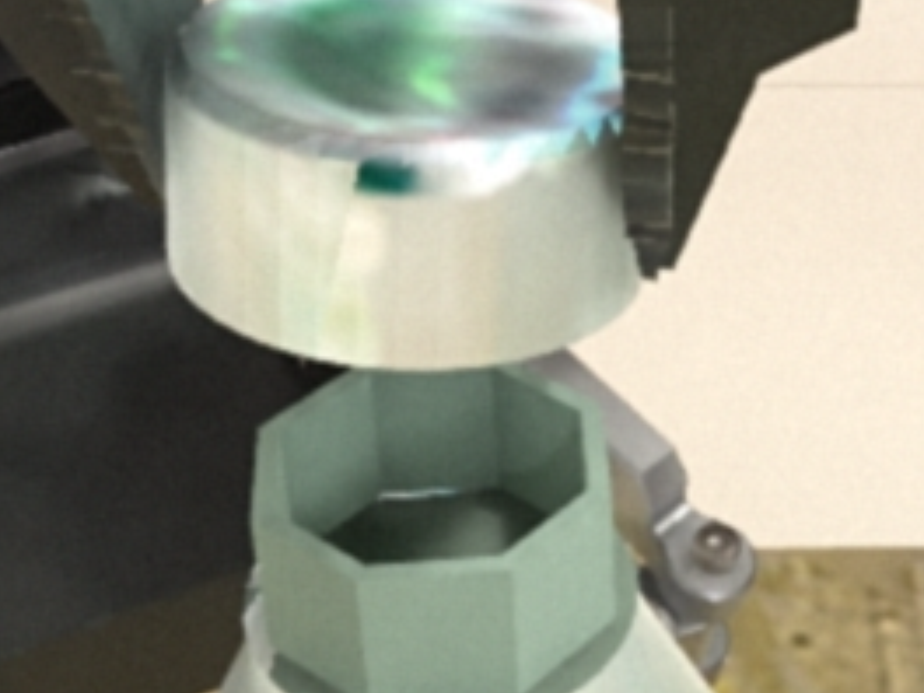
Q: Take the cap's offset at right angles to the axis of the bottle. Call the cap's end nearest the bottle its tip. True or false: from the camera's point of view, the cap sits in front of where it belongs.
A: False
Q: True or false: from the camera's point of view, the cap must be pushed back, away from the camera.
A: False
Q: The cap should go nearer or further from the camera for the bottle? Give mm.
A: Nearer, 0.6 mm.
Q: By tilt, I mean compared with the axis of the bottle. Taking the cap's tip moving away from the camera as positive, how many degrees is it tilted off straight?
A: -6.0°
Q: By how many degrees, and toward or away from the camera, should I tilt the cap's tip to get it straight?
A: 6.0 degrees, away from the camera.
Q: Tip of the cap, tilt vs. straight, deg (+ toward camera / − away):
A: 6.0°
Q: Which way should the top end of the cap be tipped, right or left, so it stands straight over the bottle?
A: It should be tipped left.
